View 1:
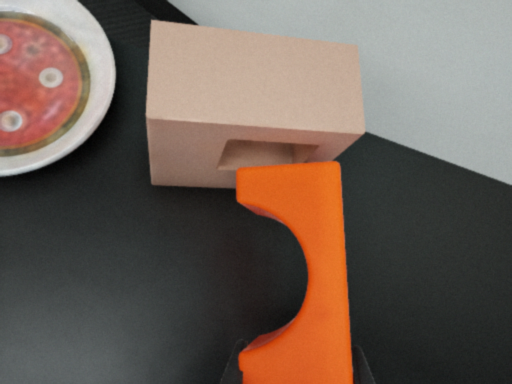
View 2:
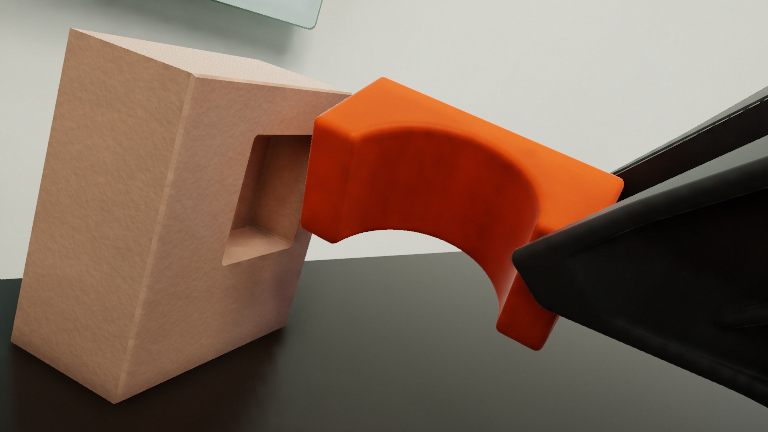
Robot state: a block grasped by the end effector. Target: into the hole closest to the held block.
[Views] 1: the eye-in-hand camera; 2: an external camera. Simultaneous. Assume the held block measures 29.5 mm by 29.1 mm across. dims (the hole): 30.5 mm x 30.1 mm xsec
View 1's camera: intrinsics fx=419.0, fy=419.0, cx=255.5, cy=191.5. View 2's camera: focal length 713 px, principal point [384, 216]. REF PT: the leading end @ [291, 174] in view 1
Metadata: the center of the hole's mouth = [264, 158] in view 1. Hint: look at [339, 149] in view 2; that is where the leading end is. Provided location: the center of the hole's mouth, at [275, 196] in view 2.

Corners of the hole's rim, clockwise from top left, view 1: [227, 138], [320, 145], [292, 173], [215, 169]
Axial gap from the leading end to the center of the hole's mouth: 10 mm
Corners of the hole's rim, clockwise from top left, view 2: [255, 134], [323, 134], [291, 247], [220, 266]
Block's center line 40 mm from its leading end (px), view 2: [495, 224]
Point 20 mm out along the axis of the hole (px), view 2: [347, 227]
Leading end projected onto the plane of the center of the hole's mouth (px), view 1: [290, 143]

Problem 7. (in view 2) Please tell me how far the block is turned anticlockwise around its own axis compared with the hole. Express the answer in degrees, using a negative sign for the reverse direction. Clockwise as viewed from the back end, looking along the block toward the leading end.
23

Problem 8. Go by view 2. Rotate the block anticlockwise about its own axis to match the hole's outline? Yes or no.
No

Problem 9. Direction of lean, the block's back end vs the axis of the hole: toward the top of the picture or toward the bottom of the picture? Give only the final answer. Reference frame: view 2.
Down

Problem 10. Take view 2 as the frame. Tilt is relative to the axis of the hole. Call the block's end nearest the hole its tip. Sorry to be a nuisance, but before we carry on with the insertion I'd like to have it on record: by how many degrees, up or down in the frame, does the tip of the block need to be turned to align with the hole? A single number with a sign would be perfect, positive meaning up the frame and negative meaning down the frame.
-4°
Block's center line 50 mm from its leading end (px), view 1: [298, 343]

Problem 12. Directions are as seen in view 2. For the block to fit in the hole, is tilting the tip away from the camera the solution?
Yes

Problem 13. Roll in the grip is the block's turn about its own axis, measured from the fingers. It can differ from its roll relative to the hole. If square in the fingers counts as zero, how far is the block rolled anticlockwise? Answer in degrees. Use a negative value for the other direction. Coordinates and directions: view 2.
6
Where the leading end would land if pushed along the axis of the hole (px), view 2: [302, 135]
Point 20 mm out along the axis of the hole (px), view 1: [265, 214]

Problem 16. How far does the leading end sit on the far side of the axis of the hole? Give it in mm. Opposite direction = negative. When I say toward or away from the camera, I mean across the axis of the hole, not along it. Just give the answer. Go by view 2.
1

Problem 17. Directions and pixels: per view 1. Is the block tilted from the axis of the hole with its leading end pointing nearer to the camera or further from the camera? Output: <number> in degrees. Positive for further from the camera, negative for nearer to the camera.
-5

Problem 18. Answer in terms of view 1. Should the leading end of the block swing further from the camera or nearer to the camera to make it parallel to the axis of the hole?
Further
